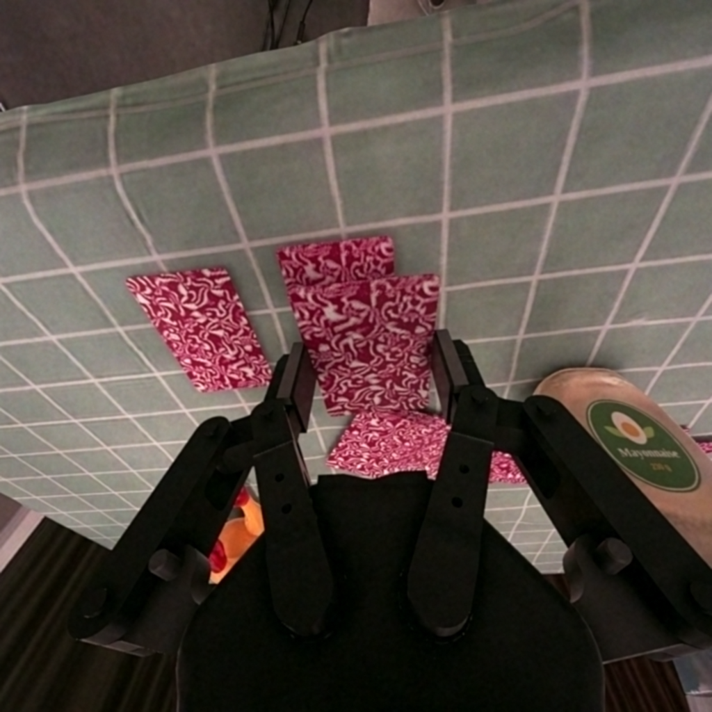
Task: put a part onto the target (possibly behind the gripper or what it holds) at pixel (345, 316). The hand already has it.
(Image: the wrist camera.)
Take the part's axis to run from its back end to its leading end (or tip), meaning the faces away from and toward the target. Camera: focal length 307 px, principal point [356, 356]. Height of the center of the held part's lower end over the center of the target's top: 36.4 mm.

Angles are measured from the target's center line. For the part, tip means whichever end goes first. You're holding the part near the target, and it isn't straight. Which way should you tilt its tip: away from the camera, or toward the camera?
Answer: away
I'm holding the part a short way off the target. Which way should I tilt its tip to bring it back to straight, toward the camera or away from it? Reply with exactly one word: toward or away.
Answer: away
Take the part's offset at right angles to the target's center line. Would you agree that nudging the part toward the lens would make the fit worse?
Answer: Yes
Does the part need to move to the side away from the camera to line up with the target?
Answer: Yes
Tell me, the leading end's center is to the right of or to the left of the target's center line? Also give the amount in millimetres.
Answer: 13.5 mm right
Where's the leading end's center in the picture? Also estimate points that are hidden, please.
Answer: [371, 356]
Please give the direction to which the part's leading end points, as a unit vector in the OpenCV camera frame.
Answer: [-0.02, -0.73, 0.69]
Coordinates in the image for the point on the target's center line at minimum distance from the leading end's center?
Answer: [342, 359]
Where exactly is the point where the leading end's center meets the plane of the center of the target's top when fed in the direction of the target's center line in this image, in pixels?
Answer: [369, 314]
